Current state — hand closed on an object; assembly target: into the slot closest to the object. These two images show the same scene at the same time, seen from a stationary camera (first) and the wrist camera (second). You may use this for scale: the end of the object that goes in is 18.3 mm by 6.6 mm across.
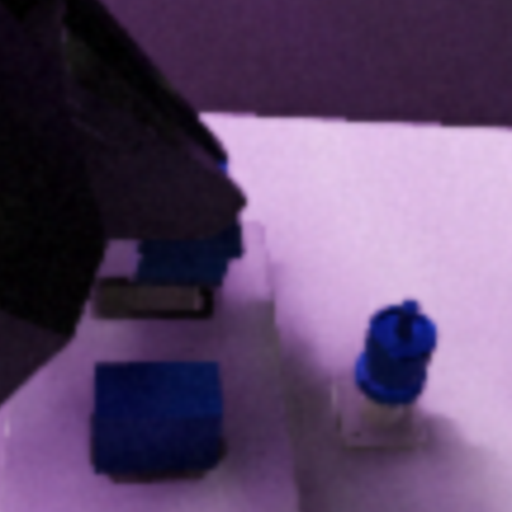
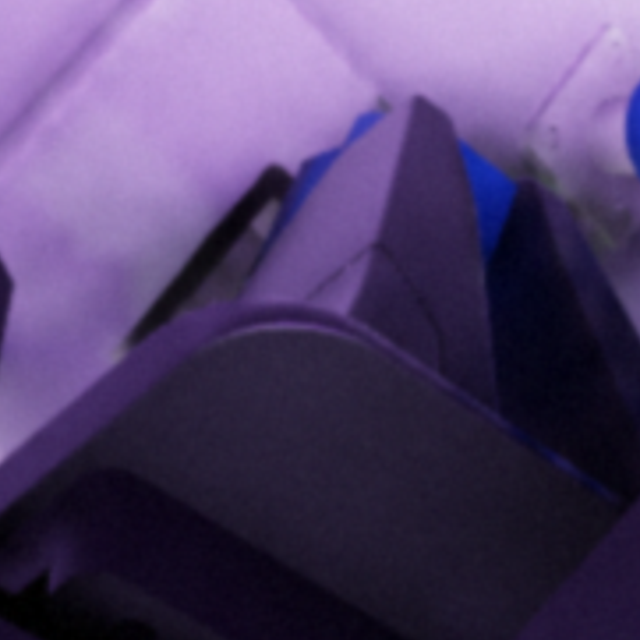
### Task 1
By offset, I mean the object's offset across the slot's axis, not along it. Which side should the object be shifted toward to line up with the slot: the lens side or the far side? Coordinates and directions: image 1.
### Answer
the lens side
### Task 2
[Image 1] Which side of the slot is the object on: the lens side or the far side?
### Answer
the far side
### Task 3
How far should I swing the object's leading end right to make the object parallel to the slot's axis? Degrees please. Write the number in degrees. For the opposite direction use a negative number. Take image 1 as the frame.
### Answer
11
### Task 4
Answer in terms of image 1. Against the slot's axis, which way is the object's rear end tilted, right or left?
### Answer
Right
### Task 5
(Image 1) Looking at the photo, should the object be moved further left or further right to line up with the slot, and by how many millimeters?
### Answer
Further left, 4.3 mm
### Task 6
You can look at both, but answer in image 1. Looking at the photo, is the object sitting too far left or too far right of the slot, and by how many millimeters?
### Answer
Too far right, 4.3 mm
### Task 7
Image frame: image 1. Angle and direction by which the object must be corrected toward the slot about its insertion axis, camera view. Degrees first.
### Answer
9° clockwise
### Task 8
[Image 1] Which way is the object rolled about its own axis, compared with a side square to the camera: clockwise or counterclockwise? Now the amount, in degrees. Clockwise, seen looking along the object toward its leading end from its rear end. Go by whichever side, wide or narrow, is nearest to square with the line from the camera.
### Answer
Counterclockwise, 22 deg
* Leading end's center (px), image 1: [174, 276]
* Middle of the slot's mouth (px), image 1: [152, 297]
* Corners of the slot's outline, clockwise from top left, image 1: [102, 284], [199, 284], [201, 310], [101, 310]
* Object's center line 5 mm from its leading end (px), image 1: [180, 258]
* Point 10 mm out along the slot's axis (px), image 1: [153, 263]
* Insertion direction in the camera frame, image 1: [-0.21, 0.70, 0.68]
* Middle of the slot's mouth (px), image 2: [237, 298]
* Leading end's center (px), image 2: [291, 260]
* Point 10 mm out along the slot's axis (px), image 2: [290, 302]
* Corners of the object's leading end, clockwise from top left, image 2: [303, 158], [355, 198], [279, 364], [223, 325]
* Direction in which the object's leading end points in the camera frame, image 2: [-0.63, 0.24, 0.74]
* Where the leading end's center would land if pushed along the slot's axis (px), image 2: [261, 258]
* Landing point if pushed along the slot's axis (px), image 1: [173, 295]
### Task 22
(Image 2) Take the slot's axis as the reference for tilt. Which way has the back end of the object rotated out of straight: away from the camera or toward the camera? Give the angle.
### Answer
Away from the camera, 4°
